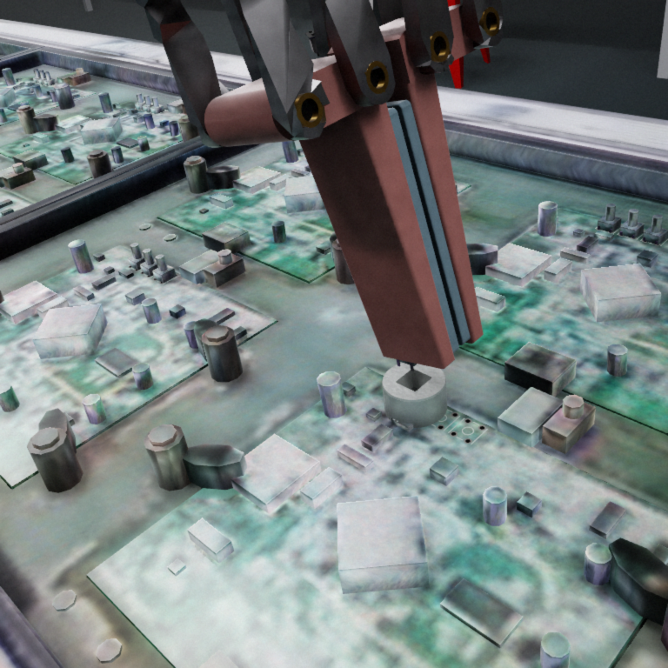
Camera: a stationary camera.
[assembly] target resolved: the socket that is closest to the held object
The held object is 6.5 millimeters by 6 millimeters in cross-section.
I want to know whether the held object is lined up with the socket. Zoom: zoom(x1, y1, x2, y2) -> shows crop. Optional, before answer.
zoom(360, 320, 460, 420)
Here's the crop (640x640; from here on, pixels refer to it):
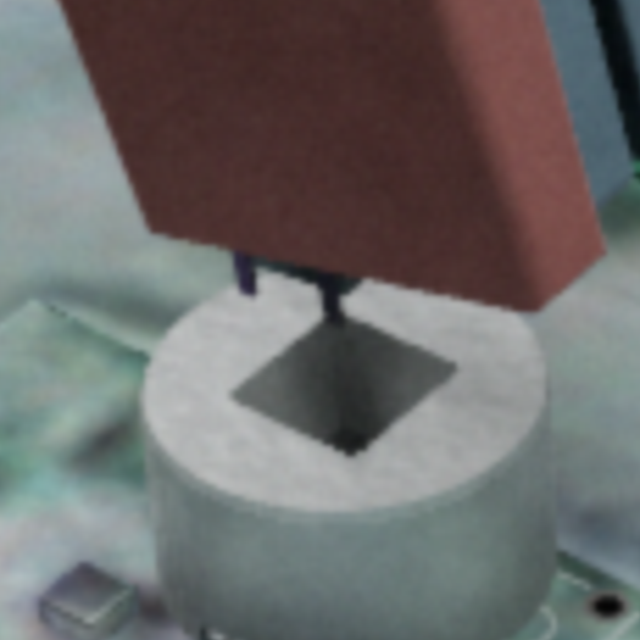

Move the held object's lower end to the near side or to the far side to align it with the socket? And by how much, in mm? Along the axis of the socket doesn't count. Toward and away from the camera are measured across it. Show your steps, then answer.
Leading end at x=338, y=268, socket at x=343, y=382
Gap along the axis ≈ 5.9 mm
Pushed straight in, it lands at x=346, y=382
Its miss has a component of 0.4 px to the near side
Scale that way ≈ 14.77 px/mm
Offset = 0.4 / 14.77 = 0.0 mm
Answer: 0.0 mm

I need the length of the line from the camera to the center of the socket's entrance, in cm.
20.2 cm

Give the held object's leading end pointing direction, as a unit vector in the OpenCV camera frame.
[0.20, 0.83, 0.52]
